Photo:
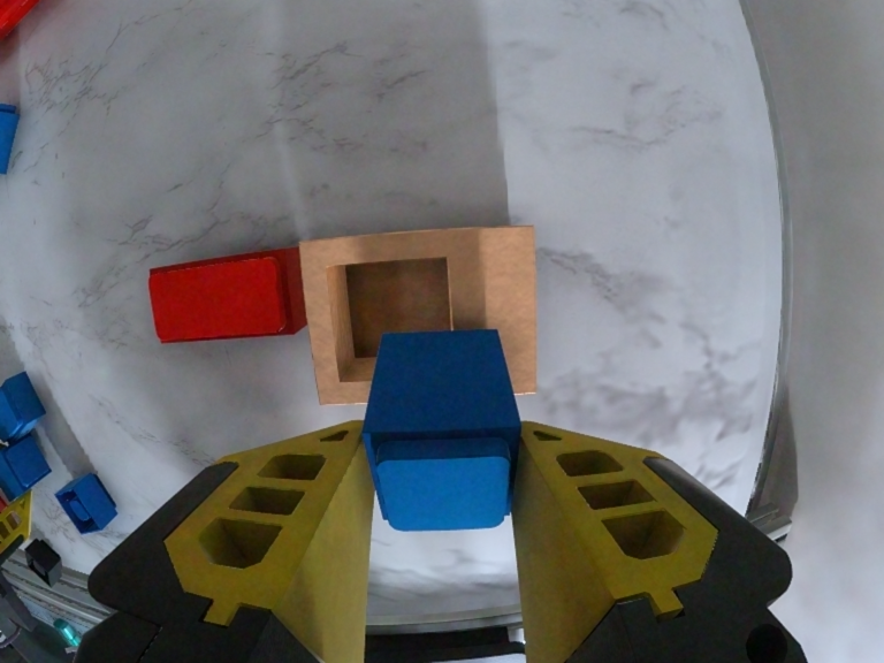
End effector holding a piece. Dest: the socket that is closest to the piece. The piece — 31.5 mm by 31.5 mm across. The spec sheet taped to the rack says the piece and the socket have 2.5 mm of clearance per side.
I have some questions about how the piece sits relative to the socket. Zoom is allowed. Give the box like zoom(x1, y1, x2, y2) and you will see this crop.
zoom(280, 200, 690, 610)
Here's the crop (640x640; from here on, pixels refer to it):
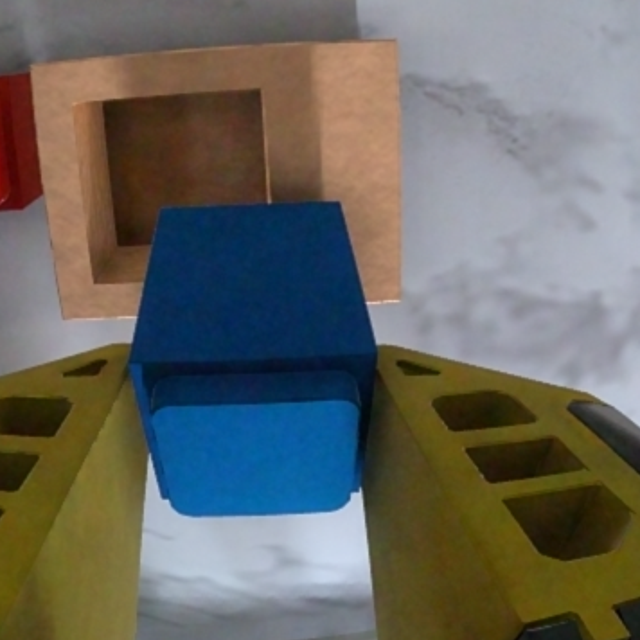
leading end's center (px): (253, 277)
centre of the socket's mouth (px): (174, 190)
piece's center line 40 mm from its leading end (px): (257, 448)
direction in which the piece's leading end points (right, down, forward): [-0.01, -0.50, 0.86]
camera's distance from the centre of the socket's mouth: 12.2 cm
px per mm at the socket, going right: 5.2
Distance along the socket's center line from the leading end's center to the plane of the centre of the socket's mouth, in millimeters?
Unclear when looking along the axis: probably 4 to 18 mm. A side view would help.
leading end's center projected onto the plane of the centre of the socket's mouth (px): (252, 264)
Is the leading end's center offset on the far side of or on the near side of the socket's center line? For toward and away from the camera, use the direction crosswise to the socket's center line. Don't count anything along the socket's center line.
far side
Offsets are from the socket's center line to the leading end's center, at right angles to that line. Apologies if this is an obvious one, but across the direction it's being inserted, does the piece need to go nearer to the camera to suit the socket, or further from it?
nearer
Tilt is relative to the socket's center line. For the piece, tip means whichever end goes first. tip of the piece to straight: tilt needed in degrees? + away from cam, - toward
+16.4°
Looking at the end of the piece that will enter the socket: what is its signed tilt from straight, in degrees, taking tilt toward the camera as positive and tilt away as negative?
16.4°
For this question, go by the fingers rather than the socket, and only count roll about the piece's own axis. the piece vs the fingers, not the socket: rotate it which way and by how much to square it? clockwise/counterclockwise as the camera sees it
clockwise, 1.6°
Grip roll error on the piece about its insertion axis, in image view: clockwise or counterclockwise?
counterclockwise
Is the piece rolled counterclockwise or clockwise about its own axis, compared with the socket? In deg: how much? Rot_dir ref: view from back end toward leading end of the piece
clockwise, 1.1 degrees
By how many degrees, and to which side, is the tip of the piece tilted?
3.0° to the left
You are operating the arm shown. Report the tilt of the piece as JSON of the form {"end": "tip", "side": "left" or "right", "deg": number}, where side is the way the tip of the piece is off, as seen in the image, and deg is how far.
{"end": "tip", "side": "left", "deg": 3.0}
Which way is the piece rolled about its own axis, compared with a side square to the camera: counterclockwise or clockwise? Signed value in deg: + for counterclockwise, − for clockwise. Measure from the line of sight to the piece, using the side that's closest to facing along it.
1.1
